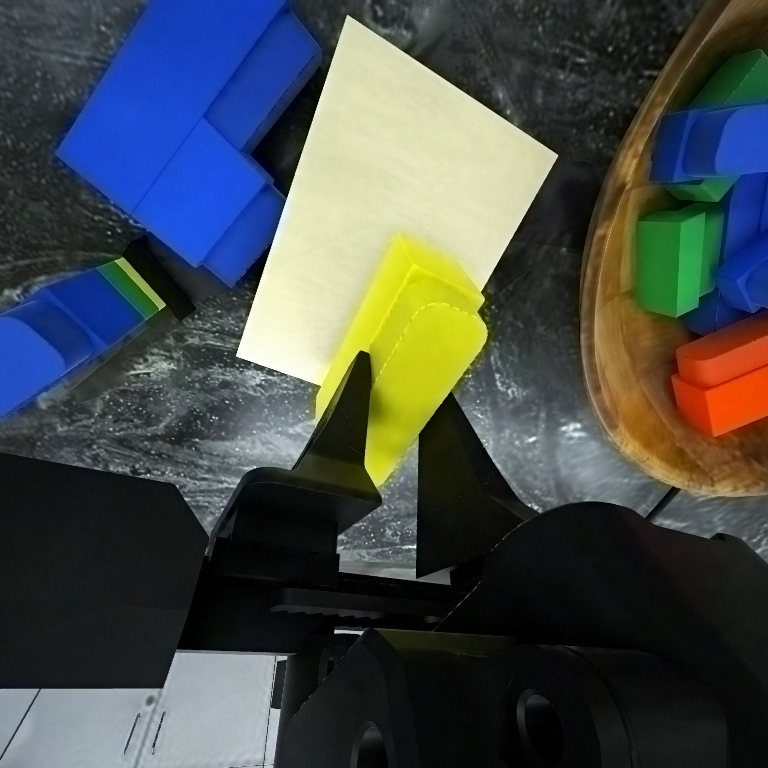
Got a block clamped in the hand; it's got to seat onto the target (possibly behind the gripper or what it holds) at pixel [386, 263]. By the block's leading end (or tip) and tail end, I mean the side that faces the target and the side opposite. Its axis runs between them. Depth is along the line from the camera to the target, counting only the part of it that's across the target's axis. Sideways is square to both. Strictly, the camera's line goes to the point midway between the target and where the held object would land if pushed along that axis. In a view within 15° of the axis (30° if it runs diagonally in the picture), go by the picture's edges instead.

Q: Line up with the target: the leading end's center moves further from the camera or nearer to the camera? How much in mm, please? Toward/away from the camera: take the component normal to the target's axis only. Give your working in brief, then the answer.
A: Leading end at (380, 336), target at (386, 263)
Gap along the axis ≈ 25.5 mm
Pushed straight on, it lands at (375, 319)
Its miss has a component of 47.5 px further from the camera
Scale that way ≈ 1.83 px/mm
Offset = 47.5 / 1.83 = 26.0 mm
Final answer: 26.0 mm nearer

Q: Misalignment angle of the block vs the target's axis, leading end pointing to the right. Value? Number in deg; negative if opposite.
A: 4

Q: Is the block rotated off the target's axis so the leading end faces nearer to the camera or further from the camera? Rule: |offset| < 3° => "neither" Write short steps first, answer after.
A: If it were straight, the block would be seen about 22° from end-on
It's seen about 30° from end-on
Its tail end leans 30 - 22 = 8° further from the camera, so its leading end points nearer to the camera
Final answer: Nearer
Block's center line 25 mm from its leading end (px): (386, 364)
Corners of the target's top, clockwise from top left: (346, 12), (560, 154), (410, 417), (234, 357)
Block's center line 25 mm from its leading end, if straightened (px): (387, 356)
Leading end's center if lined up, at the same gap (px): (392, 273)
